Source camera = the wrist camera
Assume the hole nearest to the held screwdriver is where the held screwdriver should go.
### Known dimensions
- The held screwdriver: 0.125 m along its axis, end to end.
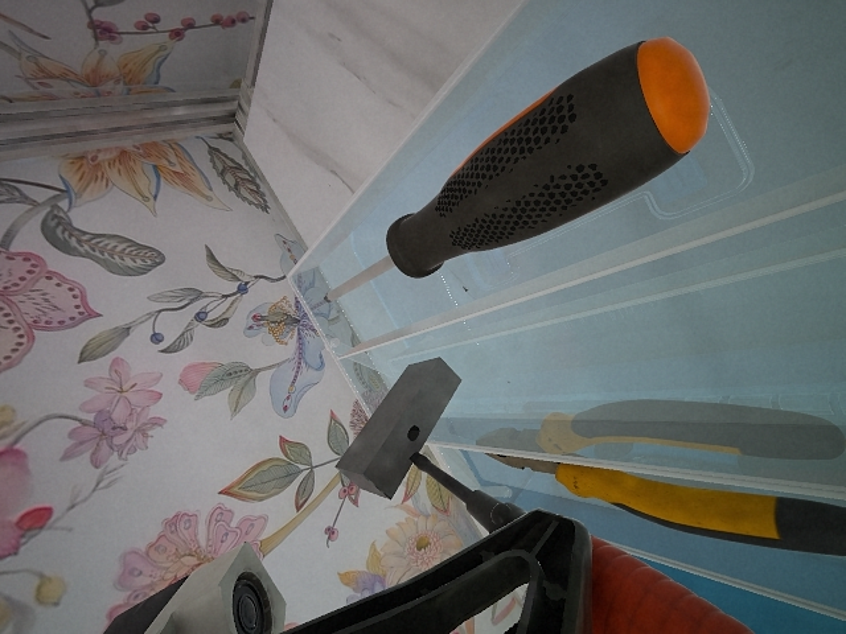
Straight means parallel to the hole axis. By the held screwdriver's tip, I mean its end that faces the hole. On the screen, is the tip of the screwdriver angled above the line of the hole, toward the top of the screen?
Yes

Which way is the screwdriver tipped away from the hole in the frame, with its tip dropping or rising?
rising

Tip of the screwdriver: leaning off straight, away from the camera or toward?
Away

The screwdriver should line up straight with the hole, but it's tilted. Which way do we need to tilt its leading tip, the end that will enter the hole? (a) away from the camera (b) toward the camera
b

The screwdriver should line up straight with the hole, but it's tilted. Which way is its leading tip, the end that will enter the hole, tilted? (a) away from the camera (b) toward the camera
a

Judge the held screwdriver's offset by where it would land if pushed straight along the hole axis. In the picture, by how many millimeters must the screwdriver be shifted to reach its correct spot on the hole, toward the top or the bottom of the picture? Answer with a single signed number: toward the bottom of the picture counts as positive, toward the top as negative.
-9.3 mm

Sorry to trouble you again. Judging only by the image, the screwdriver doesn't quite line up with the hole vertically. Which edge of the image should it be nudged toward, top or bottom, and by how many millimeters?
Top, 9.3 mm

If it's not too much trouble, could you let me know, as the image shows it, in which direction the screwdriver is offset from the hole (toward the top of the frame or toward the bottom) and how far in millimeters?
Toward the bottom of the frame, 9.3 mm
